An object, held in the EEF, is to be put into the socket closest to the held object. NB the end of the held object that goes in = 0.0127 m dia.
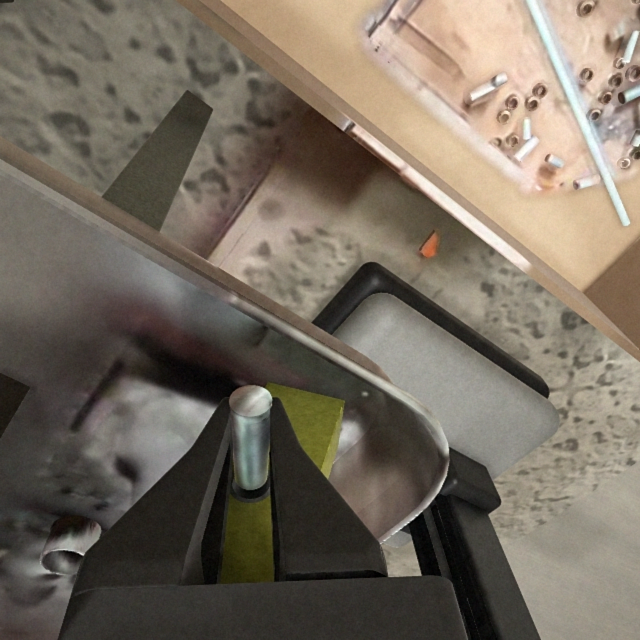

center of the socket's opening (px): (251, 482)
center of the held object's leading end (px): (251, 476)
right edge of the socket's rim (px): (270, 482)
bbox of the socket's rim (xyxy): [232, 467, 270, 498]
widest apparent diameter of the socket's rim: 38 px
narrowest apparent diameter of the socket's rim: 31 px
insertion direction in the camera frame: [-0.08, 0.83, 0.55]
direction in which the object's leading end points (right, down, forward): [-0.08, 0.79, 0.60]
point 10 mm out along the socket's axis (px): (251, 465)
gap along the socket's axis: 7.8 mm
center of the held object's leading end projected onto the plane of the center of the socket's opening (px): (251, 490)
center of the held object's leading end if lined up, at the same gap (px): (251, 469)

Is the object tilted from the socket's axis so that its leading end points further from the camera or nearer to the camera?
further

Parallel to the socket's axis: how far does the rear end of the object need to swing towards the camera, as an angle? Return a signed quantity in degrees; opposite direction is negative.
-4

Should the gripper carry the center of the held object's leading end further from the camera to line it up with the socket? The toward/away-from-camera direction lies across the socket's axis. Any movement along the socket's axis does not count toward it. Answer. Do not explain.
yes

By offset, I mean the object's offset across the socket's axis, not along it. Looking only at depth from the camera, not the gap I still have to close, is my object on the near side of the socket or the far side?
It's on the near side.
